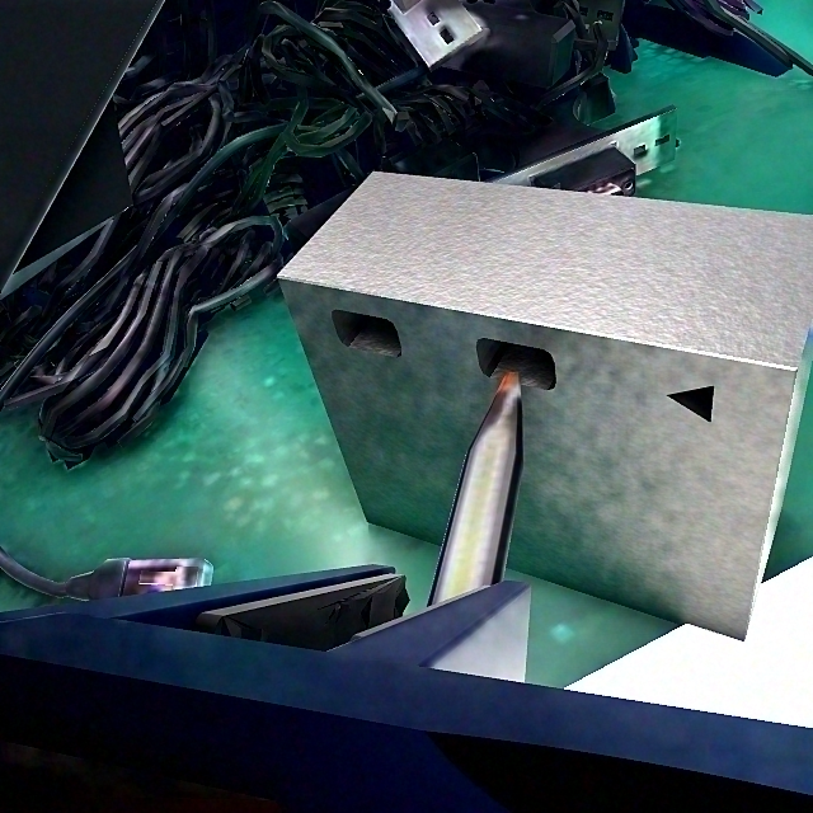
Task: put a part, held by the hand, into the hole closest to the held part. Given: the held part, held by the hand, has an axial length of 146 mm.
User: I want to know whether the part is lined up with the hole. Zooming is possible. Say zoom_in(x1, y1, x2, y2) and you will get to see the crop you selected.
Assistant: zoom_in(410, 300, 610, 500)
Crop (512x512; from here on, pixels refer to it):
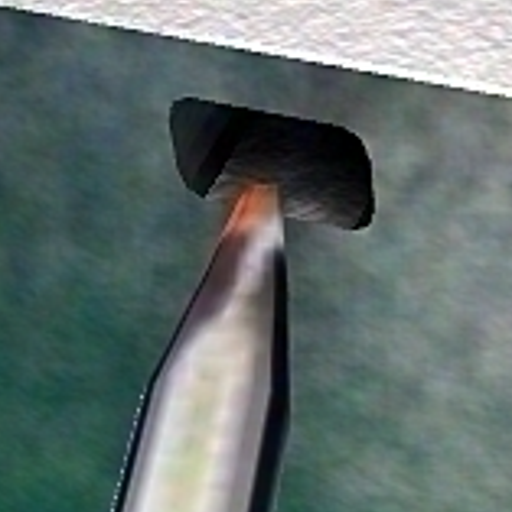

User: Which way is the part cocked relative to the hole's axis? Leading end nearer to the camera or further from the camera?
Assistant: further

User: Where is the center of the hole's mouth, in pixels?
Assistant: (270,164)

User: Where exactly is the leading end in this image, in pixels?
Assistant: (264,187)

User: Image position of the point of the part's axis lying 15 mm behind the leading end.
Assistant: (230,345)

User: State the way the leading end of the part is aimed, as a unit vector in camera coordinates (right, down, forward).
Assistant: [0.24, -0.74, 0.63]

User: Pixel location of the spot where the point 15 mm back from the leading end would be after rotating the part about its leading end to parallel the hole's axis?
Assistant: (178,332)

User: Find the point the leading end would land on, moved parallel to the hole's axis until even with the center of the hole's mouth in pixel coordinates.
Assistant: (276,166)

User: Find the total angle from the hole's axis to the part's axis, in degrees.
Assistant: 14°
